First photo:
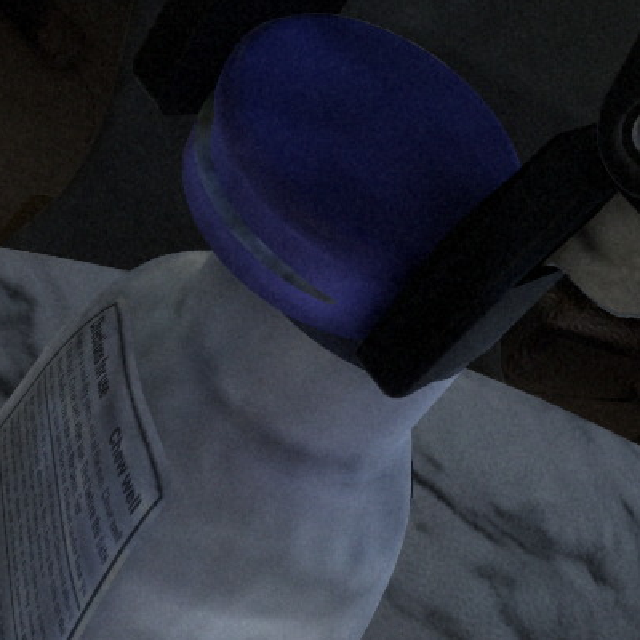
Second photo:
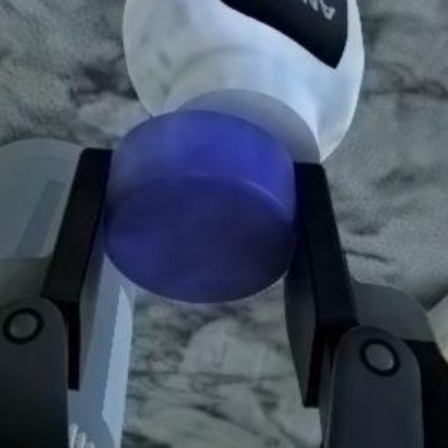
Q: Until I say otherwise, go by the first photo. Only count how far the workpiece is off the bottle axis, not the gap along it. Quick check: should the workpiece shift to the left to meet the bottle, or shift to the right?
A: It should shift to the right.
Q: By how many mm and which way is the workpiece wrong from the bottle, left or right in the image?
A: 7.4 mm left
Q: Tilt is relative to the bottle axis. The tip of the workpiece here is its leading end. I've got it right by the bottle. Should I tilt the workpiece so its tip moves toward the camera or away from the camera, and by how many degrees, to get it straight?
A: Tip toward the camera, 10°
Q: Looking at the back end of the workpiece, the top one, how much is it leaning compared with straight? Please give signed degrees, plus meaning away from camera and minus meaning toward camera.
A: -10°
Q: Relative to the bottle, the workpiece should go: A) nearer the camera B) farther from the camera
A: A
